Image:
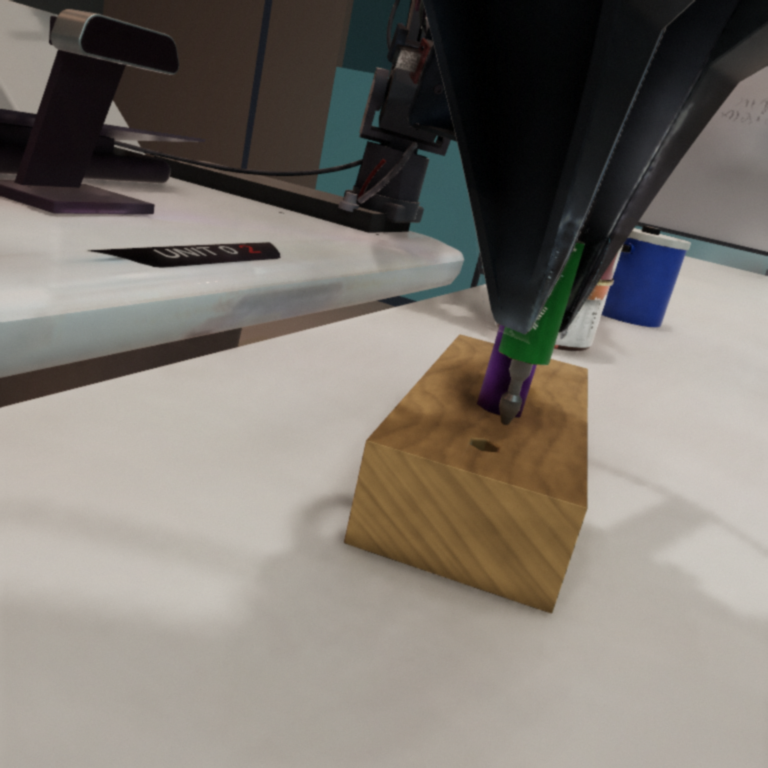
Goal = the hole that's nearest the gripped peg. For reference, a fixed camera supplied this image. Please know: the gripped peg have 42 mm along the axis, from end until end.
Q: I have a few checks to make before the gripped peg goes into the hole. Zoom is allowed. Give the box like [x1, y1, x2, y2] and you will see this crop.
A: [410, 300, 590, 480]
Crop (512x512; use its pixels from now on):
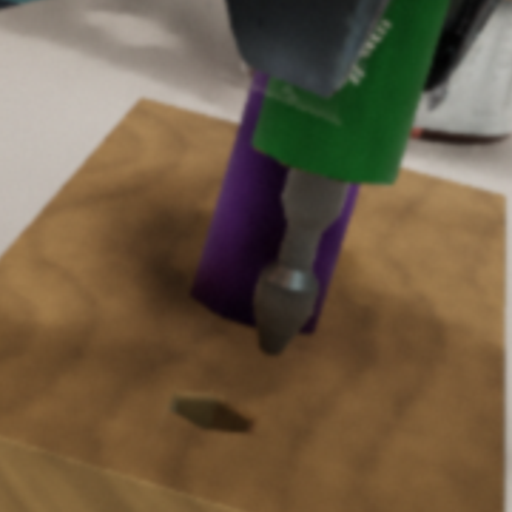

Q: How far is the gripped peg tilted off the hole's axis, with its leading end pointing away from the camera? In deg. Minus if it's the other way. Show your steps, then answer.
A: Leading end at (269, 353)
10 mm back along its center line: (303, 234)
If it were straight, that would be at (302, 234)
The difference has a component of 0.4 px further from the camera
At about 3.51 px/mm, that's 0.4 / 3.51 = 0.1 mm
Its upper end leans asin(0.1 / 10) = 1° that way, so its leading end points nearer to the camera
So: -1

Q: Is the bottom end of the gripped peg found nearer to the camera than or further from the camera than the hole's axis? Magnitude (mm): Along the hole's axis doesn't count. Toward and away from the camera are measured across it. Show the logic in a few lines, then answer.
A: Leading end at (269, 353), hole at (213, 412)
Gap along the axis ≈ 2.5 mm
Pushed straight in, it lands at (260, 382)
Its miss has a component of 41.6 px further from the camera
Scale that way ≈ 4.55 px/mm
Offset = 41.6 / 4.55 = 9.1 mm
So: 9.1 mm further

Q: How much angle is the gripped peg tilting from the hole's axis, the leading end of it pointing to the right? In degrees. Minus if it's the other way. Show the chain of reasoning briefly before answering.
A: Leading end at (269, 353)
10 mm back along its center line: (303, 234)
If it were straight, that would be at (302, 234)
The difference has a component of 0.4 px to the right
At about 13.25 px/mm, that's 0.4 / 13.25 = 0.0 mm
Its upper end leans asin(0.0 / 10) = 0° that way
So: 0
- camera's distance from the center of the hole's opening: 15.4 cm
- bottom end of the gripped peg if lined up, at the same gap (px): (221, 381)
